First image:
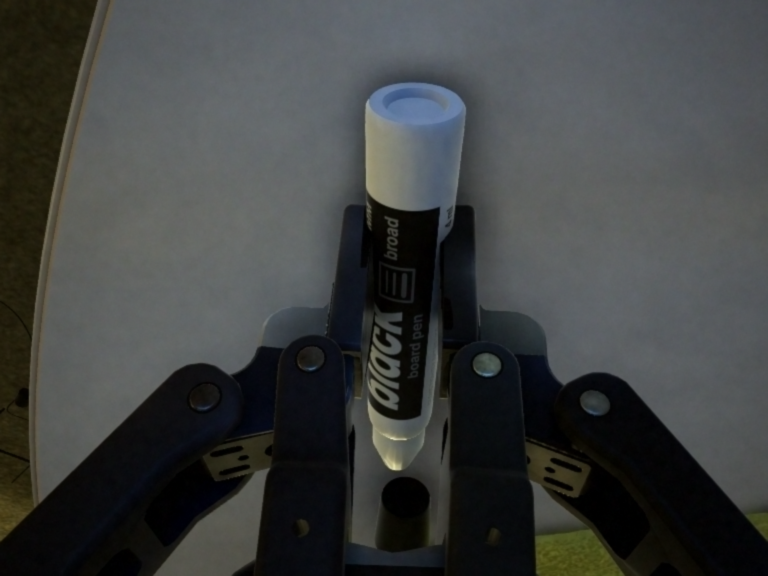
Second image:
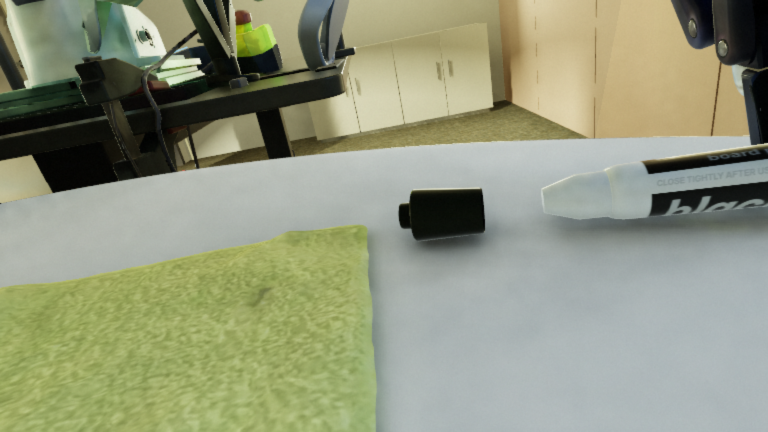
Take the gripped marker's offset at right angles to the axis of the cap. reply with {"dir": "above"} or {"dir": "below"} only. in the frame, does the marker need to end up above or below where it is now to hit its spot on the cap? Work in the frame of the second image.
{"dir": "below"}

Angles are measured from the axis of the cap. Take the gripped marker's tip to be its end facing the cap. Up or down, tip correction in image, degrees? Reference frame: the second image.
Up 2.5°

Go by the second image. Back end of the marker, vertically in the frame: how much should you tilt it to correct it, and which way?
2.5°, down

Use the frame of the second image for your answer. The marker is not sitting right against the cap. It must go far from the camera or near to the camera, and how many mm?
Near to the camera, by 3.0 mm.
